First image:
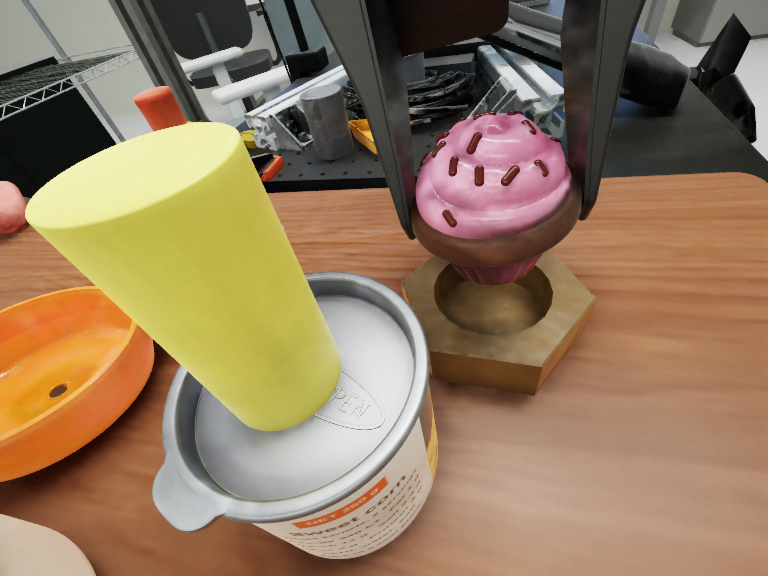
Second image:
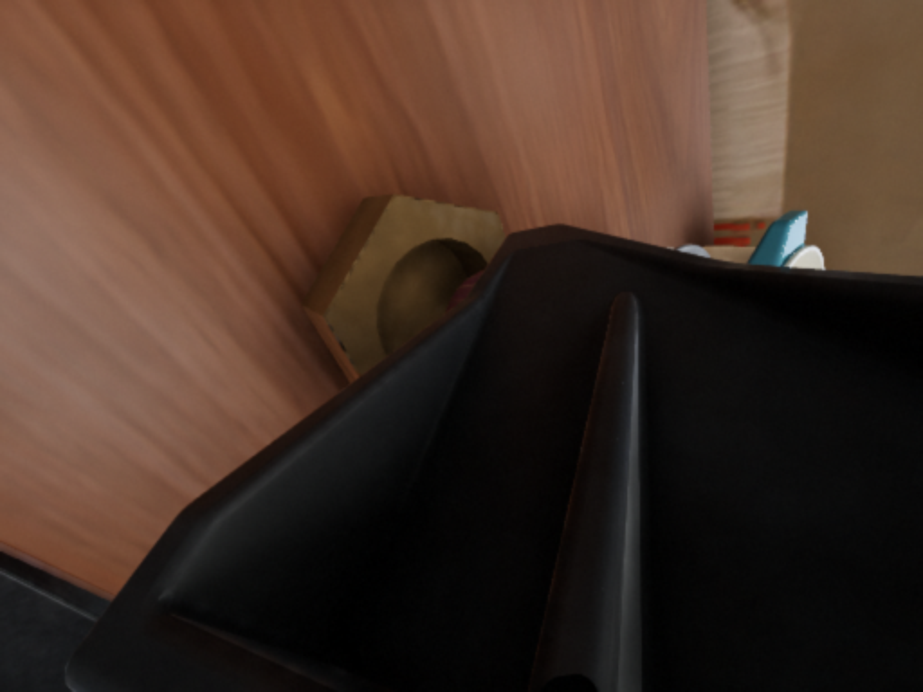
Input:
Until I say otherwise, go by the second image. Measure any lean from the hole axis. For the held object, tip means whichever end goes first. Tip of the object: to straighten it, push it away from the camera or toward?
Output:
Away
